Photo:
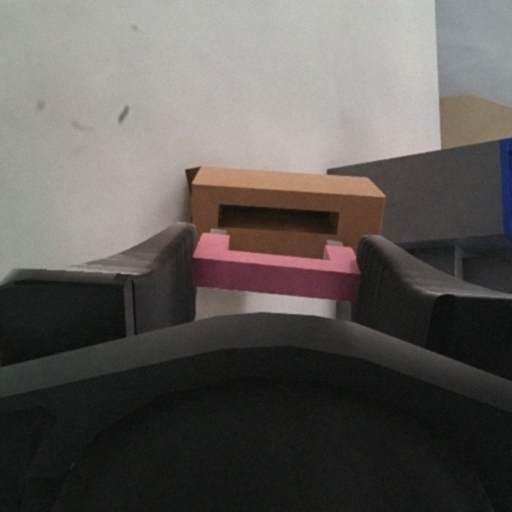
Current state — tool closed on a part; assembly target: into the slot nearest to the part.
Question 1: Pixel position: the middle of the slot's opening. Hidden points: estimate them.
(278, 219)
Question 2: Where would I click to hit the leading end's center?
(275, 238)
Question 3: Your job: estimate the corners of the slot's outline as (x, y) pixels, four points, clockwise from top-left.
(218, 204), (339, 212), (336, 234), (217, 226)
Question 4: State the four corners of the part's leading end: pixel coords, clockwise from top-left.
(215, 227), (336, 239), (334, 248), (214, 236)
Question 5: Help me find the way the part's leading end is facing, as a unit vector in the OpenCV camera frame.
[0.02, -0.30, 0.95]
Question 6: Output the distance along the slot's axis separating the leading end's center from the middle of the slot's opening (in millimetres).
29.0 mm
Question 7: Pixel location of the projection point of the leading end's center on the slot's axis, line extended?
(281, 243)
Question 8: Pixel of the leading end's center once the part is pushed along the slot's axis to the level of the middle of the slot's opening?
(273, 215)
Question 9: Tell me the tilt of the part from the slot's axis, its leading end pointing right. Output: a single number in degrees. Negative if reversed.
1.2
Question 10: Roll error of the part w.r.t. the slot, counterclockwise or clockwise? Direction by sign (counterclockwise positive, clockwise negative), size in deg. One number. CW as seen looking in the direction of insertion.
-1.6
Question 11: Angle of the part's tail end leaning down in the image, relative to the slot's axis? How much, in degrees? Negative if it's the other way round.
-1.5
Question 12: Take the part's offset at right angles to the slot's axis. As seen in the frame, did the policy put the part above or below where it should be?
Above
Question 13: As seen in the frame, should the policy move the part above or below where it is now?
Below
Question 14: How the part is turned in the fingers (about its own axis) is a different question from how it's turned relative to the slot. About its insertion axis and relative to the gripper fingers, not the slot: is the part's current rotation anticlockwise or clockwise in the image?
clockwise
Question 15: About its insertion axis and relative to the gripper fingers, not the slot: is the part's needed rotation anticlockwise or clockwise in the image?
anticlockwise
